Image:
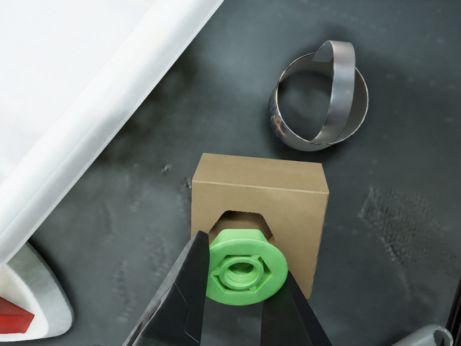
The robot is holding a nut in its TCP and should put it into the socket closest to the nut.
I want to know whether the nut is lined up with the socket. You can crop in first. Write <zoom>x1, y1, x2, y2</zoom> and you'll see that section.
<zoom>180, 180, 300, 300</zoom>
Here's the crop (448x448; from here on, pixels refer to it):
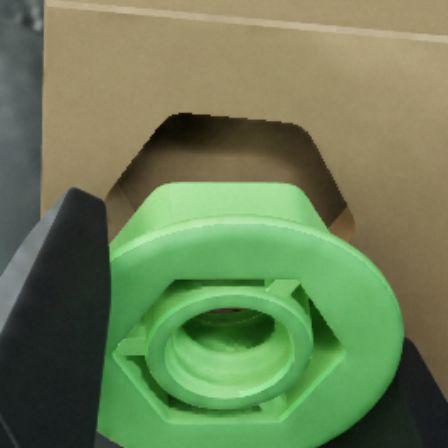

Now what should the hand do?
Tilt the nut's rear end 8.5° left and 7.9° towards the camera, pivoting on its leading end. Shift the nut 1.7 mm away from the camera. Then push it straight in.
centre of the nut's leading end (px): (222,267)
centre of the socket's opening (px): (229,215)
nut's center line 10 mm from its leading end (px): (228,339)
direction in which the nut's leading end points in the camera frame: [-0.05, -0.55, 0.83]
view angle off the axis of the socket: 34.0°
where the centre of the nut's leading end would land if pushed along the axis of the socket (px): (229,203)
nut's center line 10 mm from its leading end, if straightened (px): (214,327)
